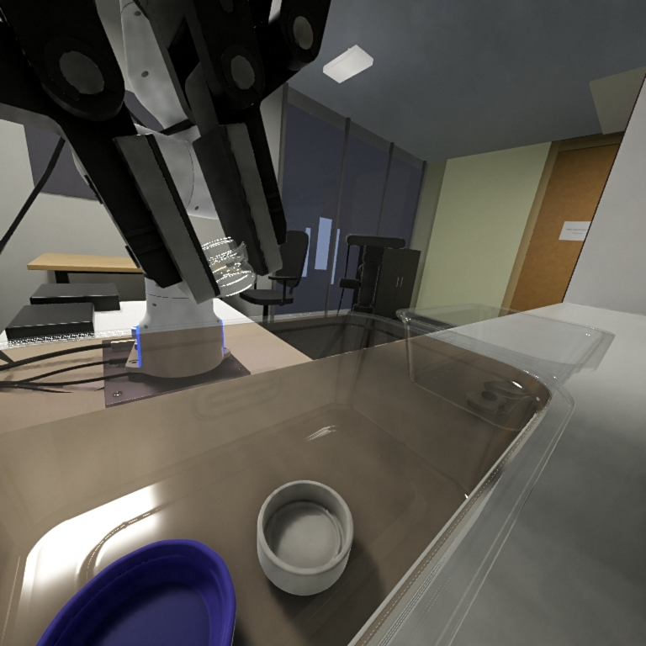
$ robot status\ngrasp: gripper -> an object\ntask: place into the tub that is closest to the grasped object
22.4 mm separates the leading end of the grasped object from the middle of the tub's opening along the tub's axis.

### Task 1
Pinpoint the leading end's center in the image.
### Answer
[232, 284]
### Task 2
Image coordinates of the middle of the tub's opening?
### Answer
[296, 370]
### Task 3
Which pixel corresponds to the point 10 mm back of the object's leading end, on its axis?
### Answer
[219, 254]
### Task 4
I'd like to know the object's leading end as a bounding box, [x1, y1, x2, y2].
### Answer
[202, 270, 262, 300]
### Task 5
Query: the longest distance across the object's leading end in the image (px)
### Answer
63 px
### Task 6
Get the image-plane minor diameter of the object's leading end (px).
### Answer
23 px
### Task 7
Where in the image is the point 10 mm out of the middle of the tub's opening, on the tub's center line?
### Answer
[299, 339]
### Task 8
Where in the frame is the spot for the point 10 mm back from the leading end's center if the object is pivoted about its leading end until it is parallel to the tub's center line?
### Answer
[233, 251]
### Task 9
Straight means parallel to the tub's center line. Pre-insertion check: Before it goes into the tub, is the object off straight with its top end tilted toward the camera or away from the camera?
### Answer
Its top end is tilted 17° toward the camera.
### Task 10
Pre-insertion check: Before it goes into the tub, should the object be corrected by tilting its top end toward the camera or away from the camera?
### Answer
Its top end should be tilted 17° away from the camera.
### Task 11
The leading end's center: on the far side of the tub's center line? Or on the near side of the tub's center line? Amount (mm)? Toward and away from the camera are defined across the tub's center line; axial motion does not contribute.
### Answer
far side, 15.1 mm
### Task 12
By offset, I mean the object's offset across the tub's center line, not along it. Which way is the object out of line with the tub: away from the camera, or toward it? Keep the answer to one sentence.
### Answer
It is out of line away from the camera.
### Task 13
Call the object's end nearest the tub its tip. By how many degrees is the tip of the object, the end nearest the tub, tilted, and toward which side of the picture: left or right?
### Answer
21° to the right
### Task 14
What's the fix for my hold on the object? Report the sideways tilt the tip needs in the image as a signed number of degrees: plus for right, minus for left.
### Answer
-21°
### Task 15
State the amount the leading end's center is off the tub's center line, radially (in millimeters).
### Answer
25.6 mm
